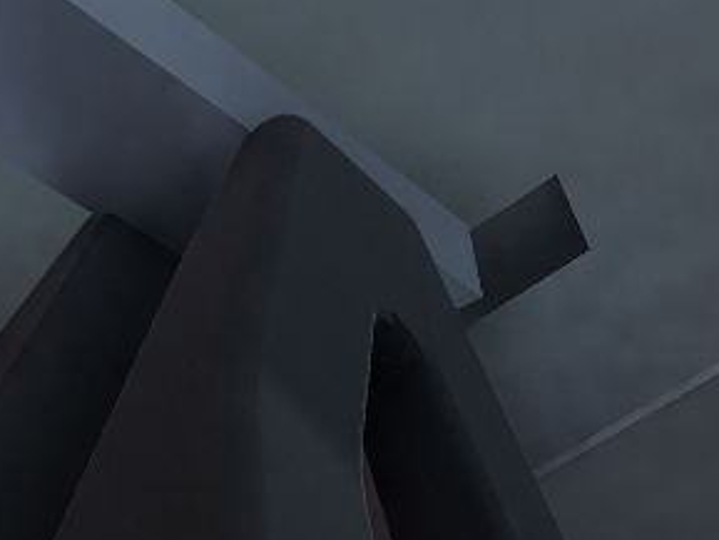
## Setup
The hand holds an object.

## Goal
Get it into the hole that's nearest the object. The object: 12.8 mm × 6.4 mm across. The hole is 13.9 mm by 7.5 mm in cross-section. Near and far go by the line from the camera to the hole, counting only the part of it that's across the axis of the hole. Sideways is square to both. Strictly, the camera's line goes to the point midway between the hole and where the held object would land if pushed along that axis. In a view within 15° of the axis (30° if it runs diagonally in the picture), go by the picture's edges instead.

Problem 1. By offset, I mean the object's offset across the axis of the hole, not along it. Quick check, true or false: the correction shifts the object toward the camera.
True

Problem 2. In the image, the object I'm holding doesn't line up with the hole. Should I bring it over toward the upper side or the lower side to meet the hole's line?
upper

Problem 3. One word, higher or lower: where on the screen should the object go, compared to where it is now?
higher

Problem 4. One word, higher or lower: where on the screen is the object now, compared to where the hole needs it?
lower

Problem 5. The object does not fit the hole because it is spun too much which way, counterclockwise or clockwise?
clockwise

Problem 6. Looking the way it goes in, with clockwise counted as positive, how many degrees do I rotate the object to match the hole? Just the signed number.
-8.2
